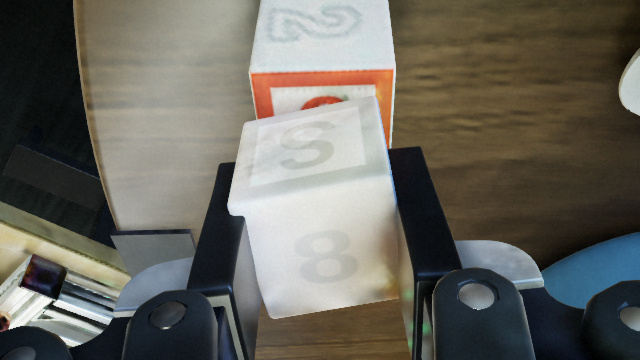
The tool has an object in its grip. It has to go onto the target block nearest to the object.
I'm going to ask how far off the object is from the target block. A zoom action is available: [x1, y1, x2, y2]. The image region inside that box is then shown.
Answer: [120, 0, 480, 360]
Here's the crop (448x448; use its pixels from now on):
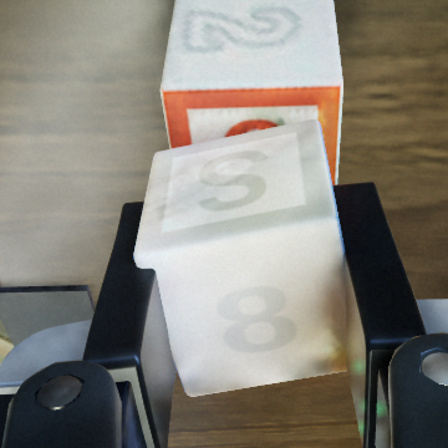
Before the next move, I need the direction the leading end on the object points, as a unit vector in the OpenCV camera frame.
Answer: [0.00, -0.55, 0.84]
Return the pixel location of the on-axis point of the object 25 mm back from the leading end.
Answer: (254, 293)
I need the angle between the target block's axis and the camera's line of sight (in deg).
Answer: 42.0°
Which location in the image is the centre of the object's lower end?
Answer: (253, 204)
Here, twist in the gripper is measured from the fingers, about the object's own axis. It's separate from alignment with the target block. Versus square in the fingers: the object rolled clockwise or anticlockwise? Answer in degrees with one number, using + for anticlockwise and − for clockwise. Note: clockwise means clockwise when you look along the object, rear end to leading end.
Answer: 8.1
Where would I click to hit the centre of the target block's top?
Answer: (254, 156)
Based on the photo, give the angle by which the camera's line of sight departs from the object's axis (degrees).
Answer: 31.7°
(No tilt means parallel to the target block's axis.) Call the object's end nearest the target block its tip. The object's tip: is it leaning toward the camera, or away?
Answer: away
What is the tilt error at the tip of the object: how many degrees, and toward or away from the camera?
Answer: 14.1° away from the camera
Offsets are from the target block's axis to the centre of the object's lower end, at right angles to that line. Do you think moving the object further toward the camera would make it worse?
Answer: No
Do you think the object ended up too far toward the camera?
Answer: No
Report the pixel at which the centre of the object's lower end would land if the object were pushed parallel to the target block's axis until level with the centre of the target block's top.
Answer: (253, 187)
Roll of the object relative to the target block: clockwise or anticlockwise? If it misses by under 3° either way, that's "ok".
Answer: Anticlockwise
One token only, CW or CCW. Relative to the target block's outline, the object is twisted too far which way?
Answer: CCW
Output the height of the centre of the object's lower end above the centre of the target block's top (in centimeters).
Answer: 0.44 cm
